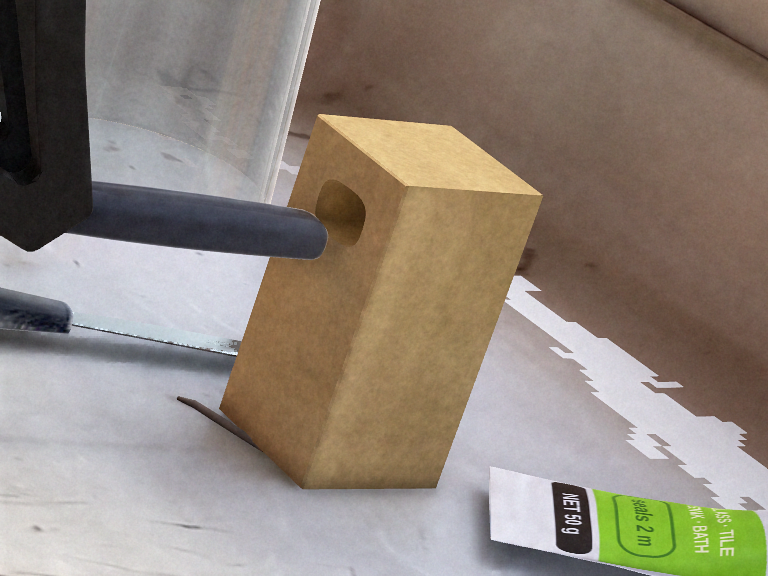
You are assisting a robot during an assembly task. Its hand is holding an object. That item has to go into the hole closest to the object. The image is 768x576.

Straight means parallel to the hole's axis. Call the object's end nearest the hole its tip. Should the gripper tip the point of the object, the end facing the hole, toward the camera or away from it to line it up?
Away from it

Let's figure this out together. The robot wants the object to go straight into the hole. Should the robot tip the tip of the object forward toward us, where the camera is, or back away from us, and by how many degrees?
Back away from us, 9.6 degrees.

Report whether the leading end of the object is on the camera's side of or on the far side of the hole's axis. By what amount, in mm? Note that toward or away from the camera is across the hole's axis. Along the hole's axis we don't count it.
0.2 mm to the far side

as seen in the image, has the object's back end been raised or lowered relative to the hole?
it's been raised.

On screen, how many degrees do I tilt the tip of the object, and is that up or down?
2.8°, up
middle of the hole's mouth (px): (340, 212)
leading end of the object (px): (321, 236)
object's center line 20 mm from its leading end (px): (229, 225)
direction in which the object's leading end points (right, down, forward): [0.87, 0.09, 0.48]
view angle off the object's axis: 62.3 degrees
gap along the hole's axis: 4.2 mm
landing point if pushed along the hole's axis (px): (338, 237)
